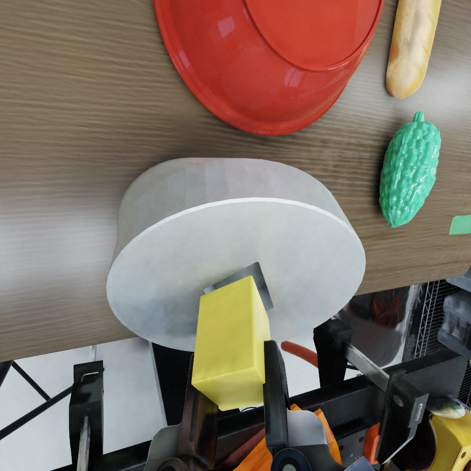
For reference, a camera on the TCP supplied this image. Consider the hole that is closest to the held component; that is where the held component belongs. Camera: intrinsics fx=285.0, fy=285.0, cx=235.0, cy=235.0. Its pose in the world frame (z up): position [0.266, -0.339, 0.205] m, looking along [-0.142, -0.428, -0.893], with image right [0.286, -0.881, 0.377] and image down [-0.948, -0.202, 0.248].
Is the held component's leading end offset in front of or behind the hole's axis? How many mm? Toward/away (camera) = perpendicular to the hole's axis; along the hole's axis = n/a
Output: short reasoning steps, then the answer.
Leading end at x=236, y=308, hole at x=240, y=299
Gap along the axis ≈ 4.6 mm
Pushed straight in, it lands at x=235, y=300
Its miss has a component of 0.0 px away from the viewer
Scale that way ≈ 1.1 px/mm
Offset = 0.0 / 1.1 = 0.0 mm
Answer: 0.0 mm

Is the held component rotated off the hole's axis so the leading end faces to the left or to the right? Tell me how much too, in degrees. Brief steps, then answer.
Leading end at x=236, y=308
30 mm back along its center line: x=236, y=372
If it were straight, that would be at x=245, y=371
The difference has a component of 8.2 px to the left
At about 2.42 px/mm, that's 8.2 / 2.42 = 3.4 mm
Its back end leans asin(3.4 / 30) = 7° that way, so its leading end points to the right
Answer: 7° right

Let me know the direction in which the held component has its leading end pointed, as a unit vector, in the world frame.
[0.57, -0.15, -0.81]

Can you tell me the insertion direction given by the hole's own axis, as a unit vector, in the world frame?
[0.53, -0.06, -0.85]

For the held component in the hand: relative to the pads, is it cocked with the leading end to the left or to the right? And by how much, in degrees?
1° right

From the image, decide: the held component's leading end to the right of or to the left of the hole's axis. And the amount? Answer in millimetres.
2.8 mm left

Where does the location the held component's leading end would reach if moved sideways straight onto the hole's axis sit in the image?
x=241, y=307
